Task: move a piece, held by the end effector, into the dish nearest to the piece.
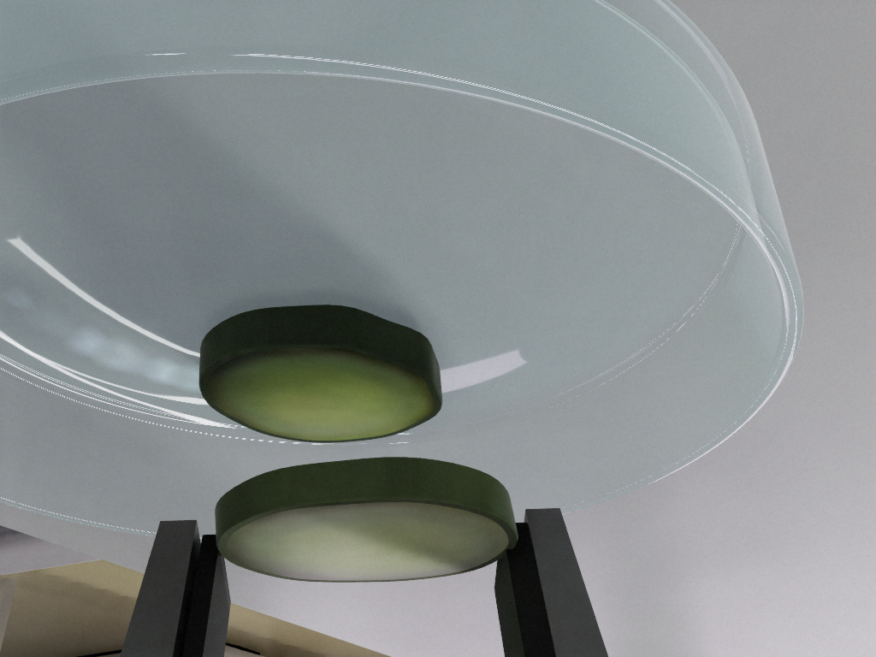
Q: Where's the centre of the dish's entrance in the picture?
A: (311, 409)
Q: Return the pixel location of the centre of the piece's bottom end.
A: (363, 510)
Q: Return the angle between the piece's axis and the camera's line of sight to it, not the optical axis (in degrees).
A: 71°
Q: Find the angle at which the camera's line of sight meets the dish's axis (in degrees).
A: 65°
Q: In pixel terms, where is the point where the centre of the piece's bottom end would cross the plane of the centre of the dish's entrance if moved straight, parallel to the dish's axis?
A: (363, 454)
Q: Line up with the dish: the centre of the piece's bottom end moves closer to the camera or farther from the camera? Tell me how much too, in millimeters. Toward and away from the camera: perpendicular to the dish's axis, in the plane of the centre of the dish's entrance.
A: closer, 12.1 mm
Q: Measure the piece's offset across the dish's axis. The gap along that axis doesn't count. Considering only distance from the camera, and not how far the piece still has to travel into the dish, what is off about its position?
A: It is too far from the camera
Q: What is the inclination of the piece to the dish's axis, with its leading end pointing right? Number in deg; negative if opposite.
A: 0
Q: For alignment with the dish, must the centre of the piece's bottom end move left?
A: yes
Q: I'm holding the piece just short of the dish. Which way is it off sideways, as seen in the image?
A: Right.
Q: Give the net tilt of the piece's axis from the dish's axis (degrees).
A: 0°
